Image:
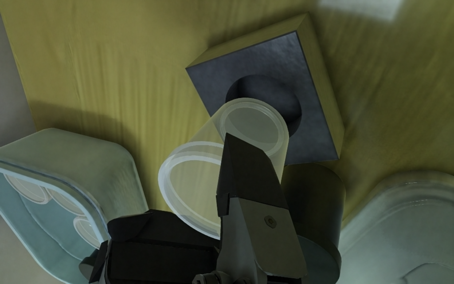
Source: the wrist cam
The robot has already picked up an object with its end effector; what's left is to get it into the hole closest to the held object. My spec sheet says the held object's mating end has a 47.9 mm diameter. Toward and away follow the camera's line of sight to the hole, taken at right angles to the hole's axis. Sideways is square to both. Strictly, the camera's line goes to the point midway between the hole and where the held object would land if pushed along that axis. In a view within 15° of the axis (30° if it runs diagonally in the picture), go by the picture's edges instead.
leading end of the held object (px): (251, 129)
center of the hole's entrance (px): (261, 111)
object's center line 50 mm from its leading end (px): (219, 190)
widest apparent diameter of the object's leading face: 75 px
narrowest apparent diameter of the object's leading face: 58 px
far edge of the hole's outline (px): (246, 136)
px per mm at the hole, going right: 1.6
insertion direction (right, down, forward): [0.38, -0.58, 0.72]
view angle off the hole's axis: 36°
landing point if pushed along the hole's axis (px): (260, 113)

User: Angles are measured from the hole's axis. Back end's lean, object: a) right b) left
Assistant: a

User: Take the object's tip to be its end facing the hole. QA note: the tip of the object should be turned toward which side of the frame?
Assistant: Right

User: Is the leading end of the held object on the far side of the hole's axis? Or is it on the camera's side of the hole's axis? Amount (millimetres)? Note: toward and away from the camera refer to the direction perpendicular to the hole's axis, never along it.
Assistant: far side, 2.3 mm

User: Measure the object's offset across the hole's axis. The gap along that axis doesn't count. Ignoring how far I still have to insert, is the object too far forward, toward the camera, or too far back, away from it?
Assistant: It's too far back.

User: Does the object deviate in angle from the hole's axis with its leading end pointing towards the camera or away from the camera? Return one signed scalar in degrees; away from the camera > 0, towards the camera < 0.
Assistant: 0
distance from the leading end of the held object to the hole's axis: 2.3 mm
